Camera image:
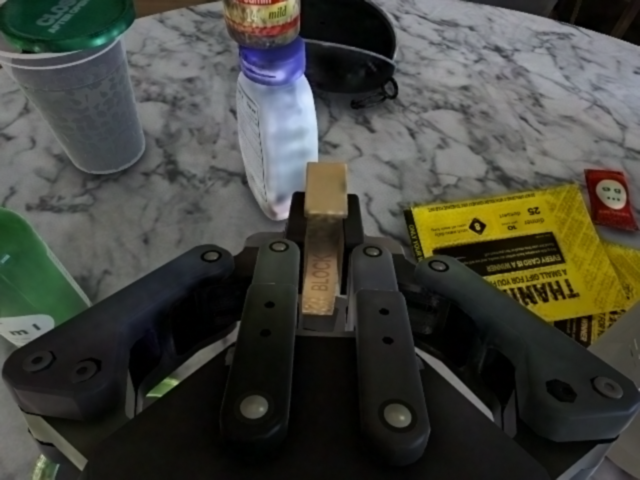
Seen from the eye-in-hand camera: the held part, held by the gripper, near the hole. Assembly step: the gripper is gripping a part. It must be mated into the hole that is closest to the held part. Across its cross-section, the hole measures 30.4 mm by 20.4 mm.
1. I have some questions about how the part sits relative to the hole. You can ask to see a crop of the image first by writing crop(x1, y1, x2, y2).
crop(180, 120, 440, 380)
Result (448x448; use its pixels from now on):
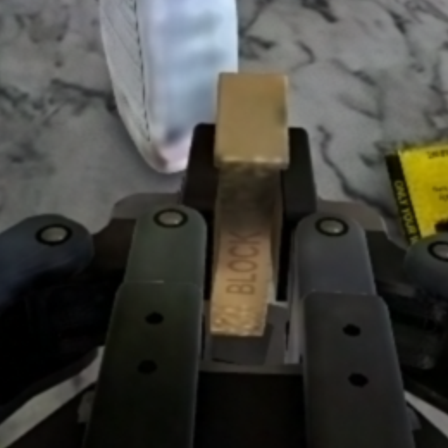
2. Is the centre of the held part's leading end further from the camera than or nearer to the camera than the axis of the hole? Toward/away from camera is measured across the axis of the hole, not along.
Further
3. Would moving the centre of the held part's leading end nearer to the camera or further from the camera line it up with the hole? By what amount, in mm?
Nearer, 3 mm
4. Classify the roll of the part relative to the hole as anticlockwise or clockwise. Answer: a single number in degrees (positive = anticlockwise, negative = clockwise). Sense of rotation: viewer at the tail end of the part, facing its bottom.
13
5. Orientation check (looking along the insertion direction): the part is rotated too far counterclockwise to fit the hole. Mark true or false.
True
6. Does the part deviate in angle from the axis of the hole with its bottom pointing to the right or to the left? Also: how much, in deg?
0 degrees
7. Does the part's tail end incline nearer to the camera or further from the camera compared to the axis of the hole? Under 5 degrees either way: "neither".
neither
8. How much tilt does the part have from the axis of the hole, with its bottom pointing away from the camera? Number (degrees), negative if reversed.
0
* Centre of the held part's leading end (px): (237, 297)
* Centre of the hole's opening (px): (232, 358)
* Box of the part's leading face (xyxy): [209, 259, 263, 337]
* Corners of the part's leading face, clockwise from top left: (213, 259), (263, 261), (263, 337), (209, 335)
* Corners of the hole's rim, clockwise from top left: (213, 310), (274, 324), (252, 411), (188, 395)
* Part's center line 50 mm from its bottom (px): (246, 190)
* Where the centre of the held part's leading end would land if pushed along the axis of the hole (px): (232, 349)
